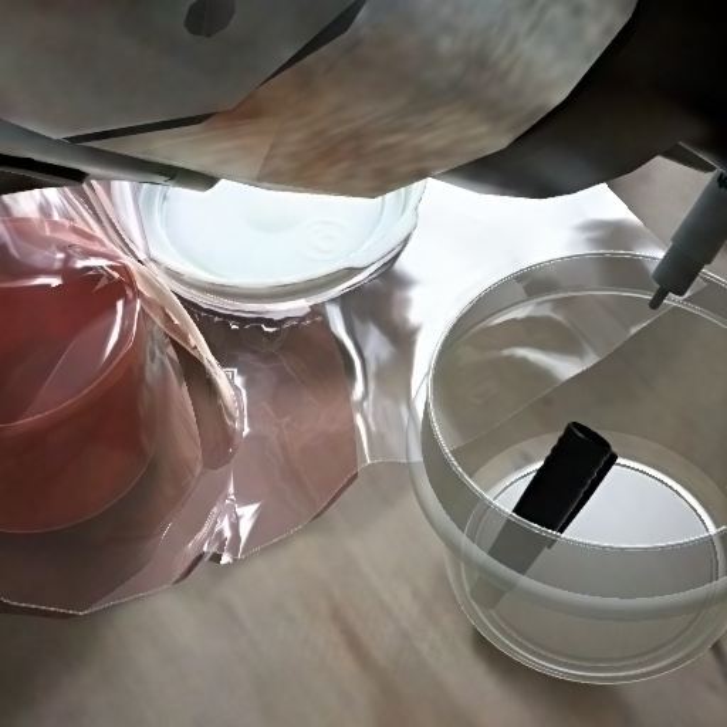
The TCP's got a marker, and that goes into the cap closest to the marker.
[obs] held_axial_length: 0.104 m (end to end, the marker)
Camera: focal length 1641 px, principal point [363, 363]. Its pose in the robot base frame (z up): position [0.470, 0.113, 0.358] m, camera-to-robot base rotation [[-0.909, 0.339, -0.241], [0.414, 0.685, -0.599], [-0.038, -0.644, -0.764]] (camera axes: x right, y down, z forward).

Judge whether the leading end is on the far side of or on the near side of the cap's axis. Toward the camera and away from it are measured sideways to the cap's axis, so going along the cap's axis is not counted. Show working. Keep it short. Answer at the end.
Leading end at [651, 309], cap at [591, 435]
Gap along the axis ≈ 34.2 mm
Pushed straight in, it lands at [572, 427]
Its miss has a component of 4.2 px to the near side
Scale that way ≈ 0.88 px/mm
Offset = 4.2 / 0.88 = 4.8 mm
=> Near side
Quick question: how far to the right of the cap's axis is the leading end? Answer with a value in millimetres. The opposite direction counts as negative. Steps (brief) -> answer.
Leading end at [651, 309], cap at [591, 435]
Gap along the axis ≈ 34.2 mm
Pushed straight in, it lands at [572, 427]
Its miss has a component of 19.7 px left
Scale that way ≈ 4.19 px/mm
Offset = 19.7 / 4.19 = 4.7 mm
=> -4.7
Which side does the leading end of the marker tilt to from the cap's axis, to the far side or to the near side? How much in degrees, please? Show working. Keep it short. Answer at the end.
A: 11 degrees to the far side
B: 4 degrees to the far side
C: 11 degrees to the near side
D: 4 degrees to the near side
If it were straight, the marker would be seen about 83° from end-on
It's seen about 72° from end-on
Its rear end leans 83 - 72 = 11° to the near side, so its leading end points to the far side
=> A
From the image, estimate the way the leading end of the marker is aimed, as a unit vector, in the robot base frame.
[0.59, 0.09, -0.80]
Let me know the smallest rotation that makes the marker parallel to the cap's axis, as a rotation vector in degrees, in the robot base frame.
[6, -7, 4]
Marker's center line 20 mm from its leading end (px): [698, 239]
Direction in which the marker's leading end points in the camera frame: [-0.47, 0.78, 0.41]
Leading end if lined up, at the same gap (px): [669, 317]
